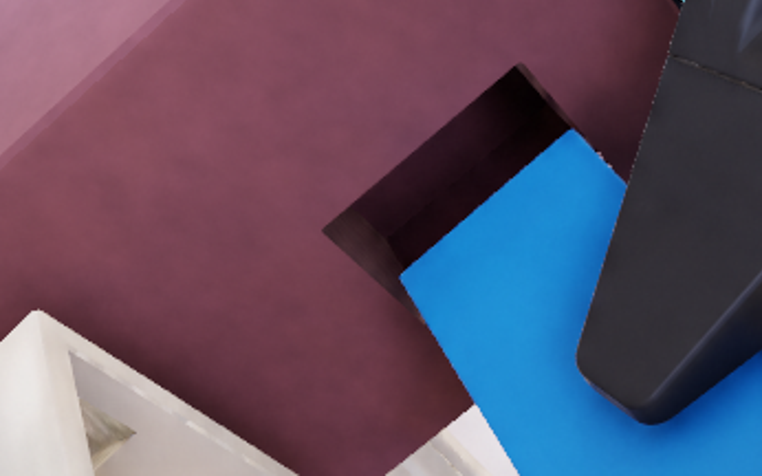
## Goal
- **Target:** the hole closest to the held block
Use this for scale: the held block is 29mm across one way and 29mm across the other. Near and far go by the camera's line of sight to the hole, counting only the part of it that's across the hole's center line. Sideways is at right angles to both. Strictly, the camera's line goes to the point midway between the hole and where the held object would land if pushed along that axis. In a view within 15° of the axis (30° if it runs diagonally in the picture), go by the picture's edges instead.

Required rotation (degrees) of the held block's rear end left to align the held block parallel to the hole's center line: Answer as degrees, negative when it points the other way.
0
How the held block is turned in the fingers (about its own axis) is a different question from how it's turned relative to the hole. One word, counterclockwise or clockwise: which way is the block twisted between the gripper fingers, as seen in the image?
counterclockwise
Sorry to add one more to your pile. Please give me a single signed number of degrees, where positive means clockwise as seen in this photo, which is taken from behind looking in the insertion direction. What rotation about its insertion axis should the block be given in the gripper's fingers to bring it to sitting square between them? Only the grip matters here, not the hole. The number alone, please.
6
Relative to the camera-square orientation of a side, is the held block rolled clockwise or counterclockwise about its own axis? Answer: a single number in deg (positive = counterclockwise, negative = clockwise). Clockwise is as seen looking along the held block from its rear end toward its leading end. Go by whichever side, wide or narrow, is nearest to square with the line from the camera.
6
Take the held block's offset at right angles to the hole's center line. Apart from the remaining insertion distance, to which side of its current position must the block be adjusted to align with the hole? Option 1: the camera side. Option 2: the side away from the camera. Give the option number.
1
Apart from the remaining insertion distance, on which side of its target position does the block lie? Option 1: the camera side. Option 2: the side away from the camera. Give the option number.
2
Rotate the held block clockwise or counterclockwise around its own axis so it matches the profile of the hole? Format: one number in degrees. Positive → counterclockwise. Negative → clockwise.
-1
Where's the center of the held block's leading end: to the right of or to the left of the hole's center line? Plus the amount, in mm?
right, 2 mm
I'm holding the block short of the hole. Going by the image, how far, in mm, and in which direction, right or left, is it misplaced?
2 mm, right
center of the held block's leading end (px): [541, 259]
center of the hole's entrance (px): [486, 217]
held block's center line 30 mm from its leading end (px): [661, 413]
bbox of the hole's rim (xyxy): [320, 60, 643, 354]
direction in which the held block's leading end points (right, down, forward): [-0.23, -0.50, 0.84]
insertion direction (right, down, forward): [-0.23, -0.50, 0.84]
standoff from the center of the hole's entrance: 8 mm
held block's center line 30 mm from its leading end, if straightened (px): [661, 413]
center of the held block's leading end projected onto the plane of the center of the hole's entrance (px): [514, 224]
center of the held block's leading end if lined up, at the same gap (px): [513, 252]
